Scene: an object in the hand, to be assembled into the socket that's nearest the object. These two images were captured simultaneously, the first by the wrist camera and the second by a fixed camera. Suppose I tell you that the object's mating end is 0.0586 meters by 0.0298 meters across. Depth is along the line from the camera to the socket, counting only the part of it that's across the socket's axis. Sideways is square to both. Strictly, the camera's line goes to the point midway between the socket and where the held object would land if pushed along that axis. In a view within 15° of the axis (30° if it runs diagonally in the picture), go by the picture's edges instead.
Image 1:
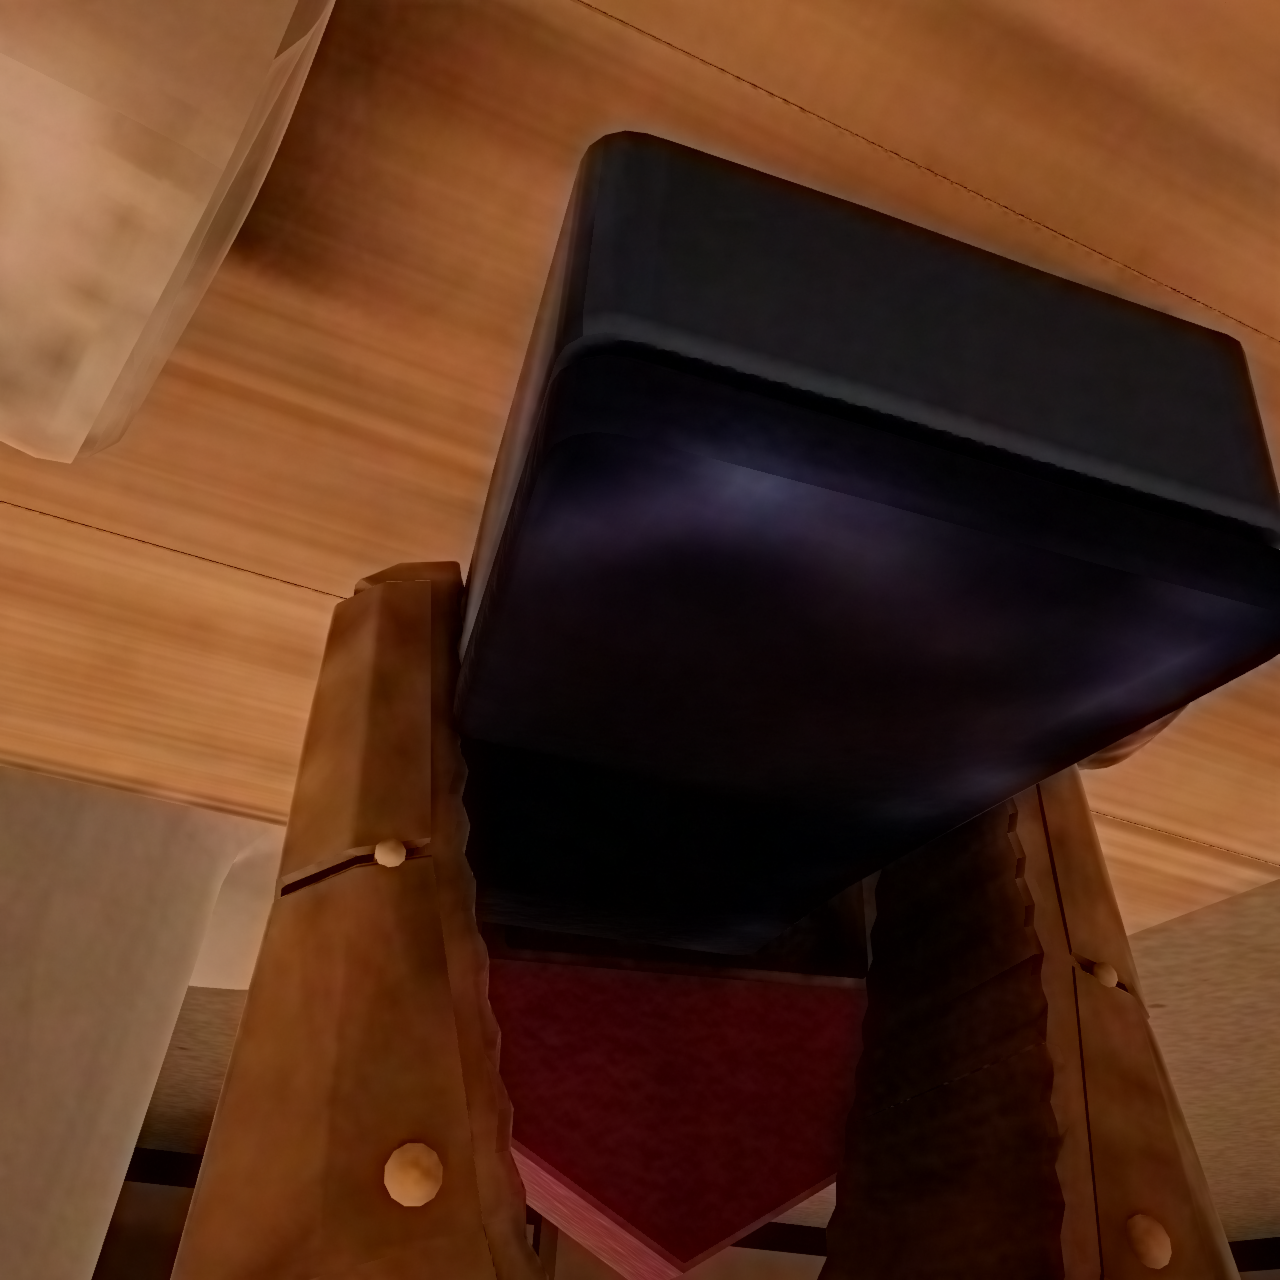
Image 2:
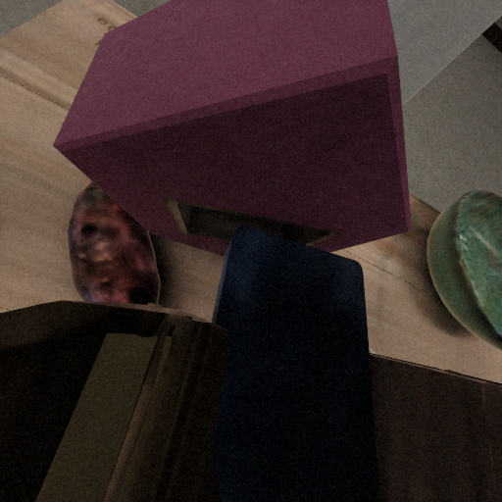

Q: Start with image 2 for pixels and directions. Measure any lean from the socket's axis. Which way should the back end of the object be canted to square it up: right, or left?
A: It should be canted right.
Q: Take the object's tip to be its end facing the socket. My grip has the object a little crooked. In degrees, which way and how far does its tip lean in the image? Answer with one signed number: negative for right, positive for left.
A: -5°
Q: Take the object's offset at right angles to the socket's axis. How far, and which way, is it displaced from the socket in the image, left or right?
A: 18 mm right
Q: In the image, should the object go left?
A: Yes
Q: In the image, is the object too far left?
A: No
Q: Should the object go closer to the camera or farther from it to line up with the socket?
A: Closer
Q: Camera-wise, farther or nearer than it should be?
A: Farther
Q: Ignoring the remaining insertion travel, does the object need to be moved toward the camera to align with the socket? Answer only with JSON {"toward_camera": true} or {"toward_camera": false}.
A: {"toward_camera": true}
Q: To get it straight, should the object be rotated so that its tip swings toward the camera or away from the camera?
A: Toward the camera
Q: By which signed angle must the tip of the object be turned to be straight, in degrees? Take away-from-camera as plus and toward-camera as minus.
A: -8°
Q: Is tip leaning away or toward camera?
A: away
